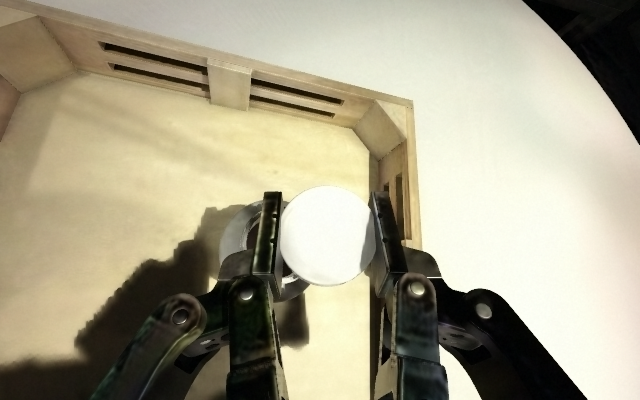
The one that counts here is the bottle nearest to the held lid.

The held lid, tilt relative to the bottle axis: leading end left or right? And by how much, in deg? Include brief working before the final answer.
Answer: Leading end at [326, 237]
10 mm back along its center line: [327, 232]
If it were straight, that would be at [334, 234]
The difference has a component of 6.5 px left
At about 2.4 px/mm, that's 6.5 / 2.4 = 2.7 mm
Its rear end leans asin(2.7 / 10) = 16° that way, so its leading end points right
Answer: right, 16°
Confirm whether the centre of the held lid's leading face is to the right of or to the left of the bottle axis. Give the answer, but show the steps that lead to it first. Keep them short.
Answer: Leading end at [326, 237], bottle at [282, 242]
Gap along the axis ≈ 14.2 mm
Pushed straight on, it lands at [317, 242]
Its miss has a component of 35.1 px right
Scale that way ≈ 2.1 px/mm
Offset = 35.1 / 2.1 = 16.7 mm
Answer: right
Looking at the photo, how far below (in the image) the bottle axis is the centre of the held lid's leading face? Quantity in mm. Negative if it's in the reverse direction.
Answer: -1.0
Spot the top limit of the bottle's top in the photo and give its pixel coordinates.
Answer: [283, 205]
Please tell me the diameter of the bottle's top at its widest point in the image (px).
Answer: 77 px
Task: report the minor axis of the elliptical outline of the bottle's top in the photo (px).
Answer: 76 px
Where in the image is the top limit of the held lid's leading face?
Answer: [326, 193]
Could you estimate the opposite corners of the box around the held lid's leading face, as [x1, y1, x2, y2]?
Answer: [279, 193, 373, 286]
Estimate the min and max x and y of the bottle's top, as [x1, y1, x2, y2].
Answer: [242, 205, 318, 282]
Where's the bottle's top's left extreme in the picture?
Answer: [242, 241]
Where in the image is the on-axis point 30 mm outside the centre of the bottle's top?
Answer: [295, 232]
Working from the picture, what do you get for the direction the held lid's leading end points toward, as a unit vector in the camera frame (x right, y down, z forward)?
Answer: [-0.02, 0.32, 0.95]
